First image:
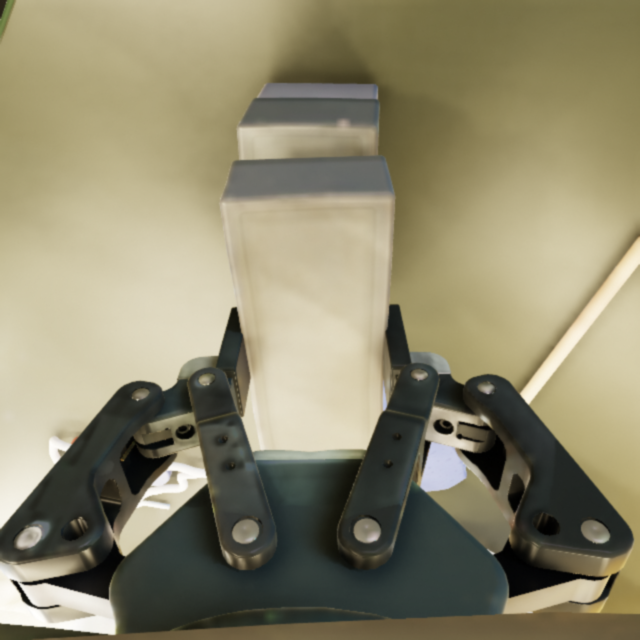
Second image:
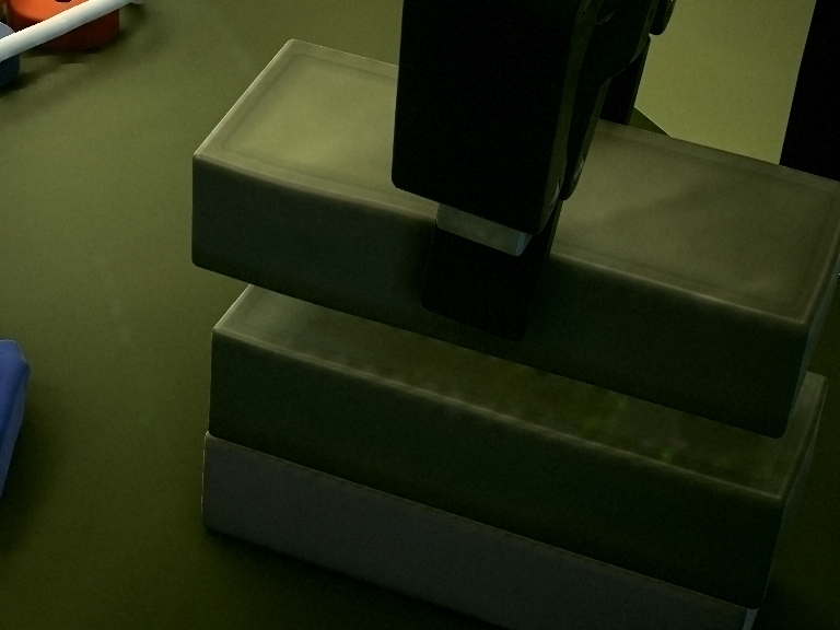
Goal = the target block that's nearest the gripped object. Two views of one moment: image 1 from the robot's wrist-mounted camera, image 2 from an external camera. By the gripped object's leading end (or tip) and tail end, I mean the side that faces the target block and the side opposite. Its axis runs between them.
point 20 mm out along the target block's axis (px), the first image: (305, 303)

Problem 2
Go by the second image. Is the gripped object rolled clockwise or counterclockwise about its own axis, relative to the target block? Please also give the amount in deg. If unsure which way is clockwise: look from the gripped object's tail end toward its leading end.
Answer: counterclockwise, 0.5°

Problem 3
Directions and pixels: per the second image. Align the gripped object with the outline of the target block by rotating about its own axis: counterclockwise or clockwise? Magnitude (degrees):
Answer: clockwise, 0.5°
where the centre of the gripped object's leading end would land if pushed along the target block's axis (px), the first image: (320, 281)
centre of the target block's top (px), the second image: (524, 352)
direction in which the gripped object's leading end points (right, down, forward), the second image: [-0.06, 0.77, 0.64]
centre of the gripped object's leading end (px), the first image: (315, 308)

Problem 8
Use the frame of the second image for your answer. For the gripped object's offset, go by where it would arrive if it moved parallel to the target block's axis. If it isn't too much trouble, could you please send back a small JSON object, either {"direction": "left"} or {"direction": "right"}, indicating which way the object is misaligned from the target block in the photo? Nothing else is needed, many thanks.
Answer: {"direction": "left"}

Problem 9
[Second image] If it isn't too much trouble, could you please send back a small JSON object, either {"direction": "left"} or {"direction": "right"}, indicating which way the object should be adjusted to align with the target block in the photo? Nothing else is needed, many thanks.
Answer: {"direction": "right"}
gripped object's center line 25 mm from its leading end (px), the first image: (315, 351)
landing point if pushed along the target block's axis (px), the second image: (504, 356)
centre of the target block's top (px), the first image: (311, 274)

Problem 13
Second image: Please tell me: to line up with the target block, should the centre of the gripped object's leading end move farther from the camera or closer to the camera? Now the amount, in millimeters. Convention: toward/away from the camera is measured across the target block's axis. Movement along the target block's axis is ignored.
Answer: farther, 2.8 mm

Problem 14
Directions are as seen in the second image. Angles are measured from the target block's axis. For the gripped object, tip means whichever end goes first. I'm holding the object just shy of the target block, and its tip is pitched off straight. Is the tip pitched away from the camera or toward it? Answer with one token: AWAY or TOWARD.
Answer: AWAY

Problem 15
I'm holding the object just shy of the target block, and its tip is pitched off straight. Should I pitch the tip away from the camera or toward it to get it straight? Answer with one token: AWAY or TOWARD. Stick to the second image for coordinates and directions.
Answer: TOWARD
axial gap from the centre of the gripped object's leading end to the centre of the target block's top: 18.4 mm
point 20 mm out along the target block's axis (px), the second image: (536, 273)
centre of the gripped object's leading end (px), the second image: (514, 284)

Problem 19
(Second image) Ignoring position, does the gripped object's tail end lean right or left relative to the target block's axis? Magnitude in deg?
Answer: left, 1.0°
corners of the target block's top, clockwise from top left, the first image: (232, 123), (378, 125), (367, 381), (265, 376)

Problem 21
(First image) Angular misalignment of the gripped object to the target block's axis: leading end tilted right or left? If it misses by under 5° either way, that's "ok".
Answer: left

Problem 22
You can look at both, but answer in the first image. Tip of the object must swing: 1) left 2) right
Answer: 2
